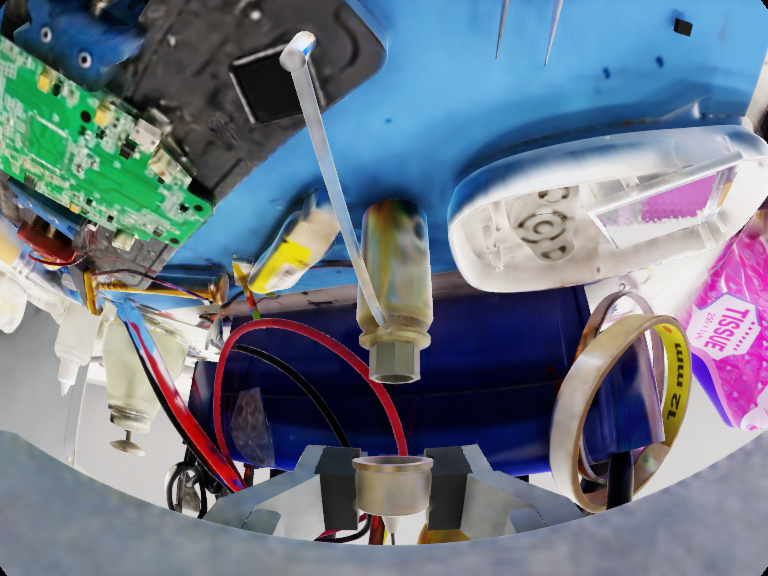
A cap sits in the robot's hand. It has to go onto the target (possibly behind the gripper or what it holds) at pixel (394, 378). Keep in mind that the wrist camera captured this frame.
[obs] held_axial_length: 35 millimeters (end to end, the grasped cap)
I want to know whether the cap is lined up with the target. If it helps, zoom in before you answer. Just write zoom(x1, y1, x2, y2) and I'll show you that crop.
zoom(250, 296, 530, 576)
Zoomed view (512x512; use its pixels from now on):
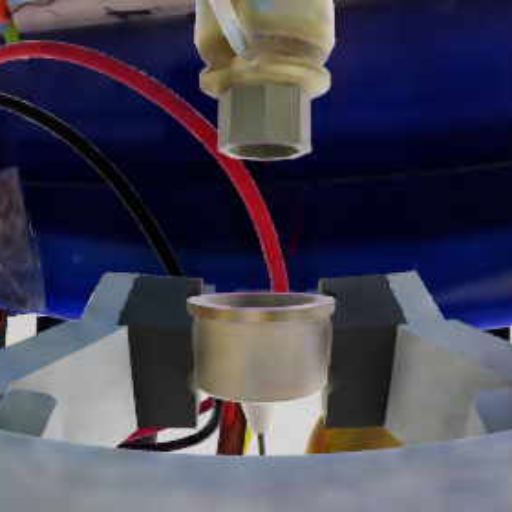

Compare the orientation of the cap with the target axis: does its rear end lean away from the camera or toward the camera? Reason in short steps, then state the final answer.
Leading end at [261, 300]
20 mm back along its center line: [260, 436]
If it were straight, that would be at [258, 439]
The difference has a component of 3.2 px away from the camera
At about 1.82 px/mm, that's 3.2 / 1.82 = 1.8 mm
Its rear end leans asin(1.8 / 20) = 5° that way, so its leading end points toward the camera
So: Away

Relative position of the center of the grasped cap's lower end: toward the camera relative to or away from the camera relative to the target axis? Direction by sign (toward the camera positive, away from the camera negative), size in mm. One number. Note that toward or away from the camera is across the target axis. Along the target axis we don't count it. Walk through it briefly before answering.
Leading end at [261, 300], target at [264, 151]
Gap along the axis ≈ 21.8 mm
Pushed straight on, it lands at [262, 145]
Its miss has a component of 5.6 px toward the camera
Scale that way ≈ 1.47 px/mm
Offset = 5.6 / 1.47 = 3.8 mm
So: 3.8

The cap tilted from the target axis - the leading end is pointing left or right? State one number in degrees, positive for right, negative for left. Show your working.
Leading end at [261, 300]
20 mm back along its center line: [260, 436]
If it were straight, that would be at [258, 439]
The difference has a component of 1.5 px right
At about 7.55 px/mm, that's 1.5 / 7.55 = 0.2 mm
Its rear end leans asin(0.2 / 20) = 1° that way, so its leading end points left
So: -1
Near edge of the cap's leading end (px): [260, 310]
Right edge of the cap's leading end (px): [334, 298]
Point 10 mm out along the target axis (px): [263, 218]
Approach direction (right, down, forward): [0.02, -0.88, 0.47]
